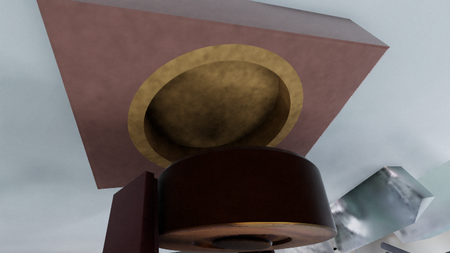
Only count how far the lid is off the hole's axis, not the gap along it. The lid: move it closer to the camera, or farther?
Closer
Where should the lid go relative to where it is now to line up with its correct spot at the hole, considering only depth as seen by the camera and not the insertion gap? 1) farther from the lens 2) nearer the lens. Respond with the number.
2
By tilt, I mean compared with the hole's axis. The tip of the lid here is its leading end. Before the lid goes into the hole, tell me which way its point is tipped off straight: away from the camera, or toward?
Toward
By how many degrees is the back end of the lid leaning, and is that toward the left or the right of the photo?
12°, toward the left.
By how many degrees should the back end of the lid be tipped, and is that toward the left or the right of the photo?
12°, toward the right.
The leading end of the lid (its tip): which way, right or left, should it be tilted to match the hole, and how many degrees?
Left, 12°
